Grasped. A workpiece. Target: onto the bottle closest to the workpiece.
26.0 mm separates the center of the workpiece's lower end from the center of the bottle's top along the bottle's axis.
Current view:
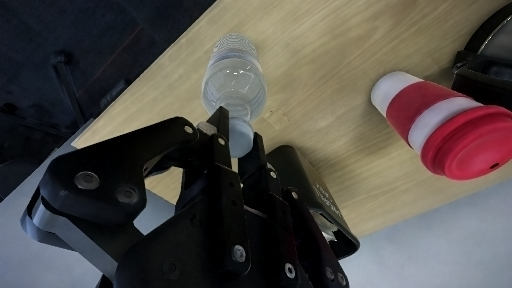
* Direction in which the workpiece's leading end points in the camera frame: [-0.03, -0.65, 0.76]
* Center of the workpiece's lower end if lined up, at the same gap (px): (233, 133)

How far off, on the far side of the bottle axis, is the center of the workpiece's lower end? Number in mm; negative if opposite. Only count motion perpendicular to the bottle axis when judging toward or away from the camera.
0.3
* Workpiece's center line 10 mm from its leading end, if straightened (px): (233, 142)

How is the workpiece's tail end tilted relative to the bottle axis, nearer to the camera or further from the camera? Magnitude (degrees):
Further, 4°
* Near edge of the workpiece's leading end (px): (234, 116)
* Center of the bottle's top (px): (234, 115)
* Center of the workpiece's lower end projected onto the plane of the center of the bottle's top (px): (234, 115)
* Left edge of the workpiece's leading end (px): (213, 132)
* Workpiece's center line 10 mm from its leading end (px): (233, 142)
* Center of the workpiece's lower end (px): (234, 133)
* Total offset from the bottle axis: 0.3 mm
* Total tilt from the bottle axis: 4°
